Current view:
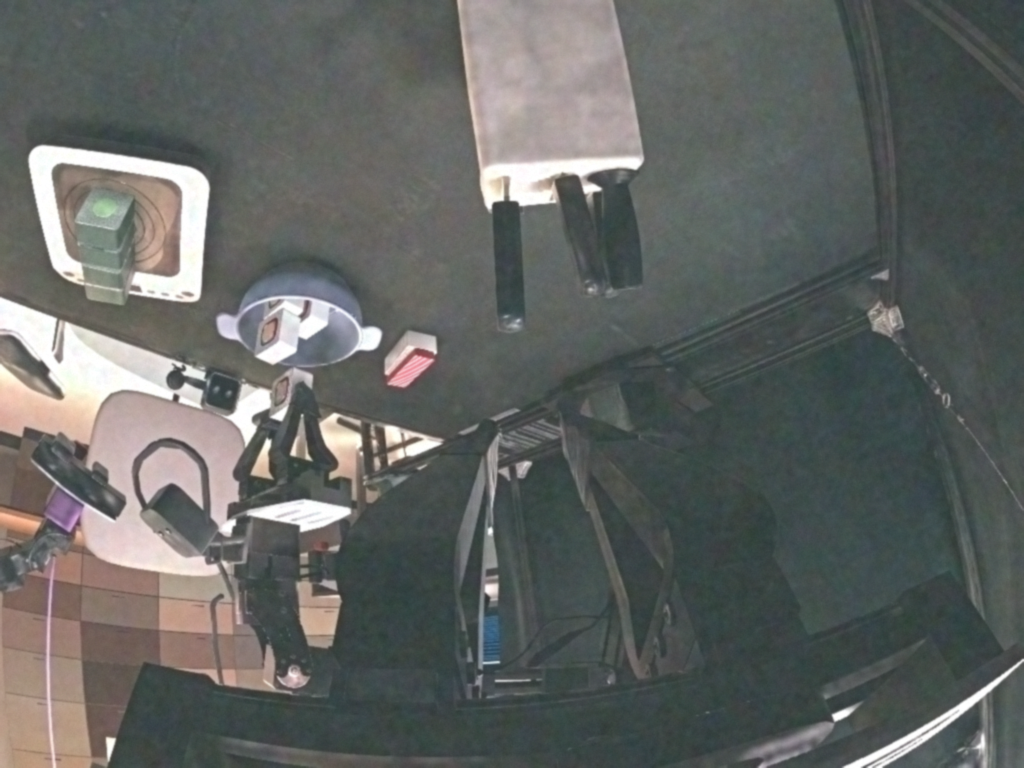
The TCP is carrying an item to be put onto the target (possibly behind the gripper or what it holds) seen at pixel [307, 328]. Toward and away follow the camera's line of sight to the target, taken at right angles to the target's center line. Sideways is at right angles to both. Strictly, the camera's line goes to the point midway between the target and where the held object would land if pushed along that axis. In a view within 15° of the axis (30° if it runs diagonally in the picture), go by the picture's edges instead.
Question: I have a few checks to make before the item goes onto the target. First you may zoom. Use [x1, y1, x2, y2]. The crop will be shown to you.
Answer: [210, 310, 340, 440]
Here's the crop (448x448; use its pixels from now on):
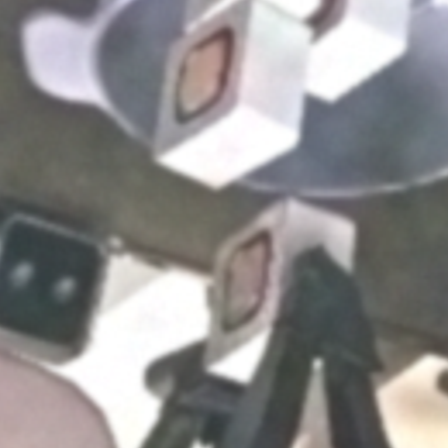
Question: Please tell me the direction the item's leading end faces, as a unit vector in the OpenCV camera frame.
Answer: [-0.11, -0.89, 0.44]
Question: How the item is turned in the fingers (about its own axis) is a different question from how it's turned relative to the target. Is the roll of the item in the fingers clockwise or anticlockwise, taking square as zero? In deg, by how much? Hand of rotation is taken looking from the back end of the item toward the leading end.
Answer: anticlockwise, 0.7°
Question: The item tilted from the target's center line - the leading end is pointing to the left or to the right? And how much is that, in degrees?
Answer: right, 0.5°
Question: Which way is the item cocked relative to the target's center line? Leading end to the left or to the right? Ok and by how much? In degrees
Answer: right, 0.5°
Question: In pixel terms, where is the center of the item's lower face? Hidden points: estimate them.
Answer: (285, 230)
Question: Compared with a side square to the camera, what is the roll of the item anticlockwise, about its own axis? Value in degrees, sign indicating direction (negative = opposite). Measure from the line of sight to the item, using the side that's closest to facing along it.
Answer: -28.8
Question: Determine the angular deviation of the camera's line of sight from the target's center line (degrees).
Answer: 57.2°
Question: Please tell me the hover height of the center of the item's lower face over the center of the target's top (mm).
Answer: 48.6 mm
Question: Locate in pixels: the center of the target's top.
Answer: (335, 64)
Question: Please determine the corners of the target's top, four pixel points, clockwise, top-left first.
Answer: (268, 76), (342, 21), (405, 51), (330, 104)
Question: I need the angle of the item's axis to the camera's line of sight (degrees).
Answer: 62.5°
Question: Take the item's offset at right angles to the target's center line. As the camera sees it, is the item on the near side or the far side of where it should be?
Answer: the far side
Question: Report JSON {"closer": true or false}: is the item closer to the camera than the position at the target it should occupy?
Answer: {"closer": false}
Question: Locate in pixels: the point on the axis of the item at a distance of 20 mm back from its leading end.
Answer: (278, 299)
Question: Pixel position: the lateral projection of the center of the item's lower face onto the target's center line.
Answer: (320, 222)
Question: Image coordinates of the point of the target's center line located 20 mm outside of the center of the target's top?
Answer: (329, 127)
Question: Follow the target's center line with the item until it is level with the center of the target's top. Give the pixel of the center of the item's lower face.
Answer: (302, 72)
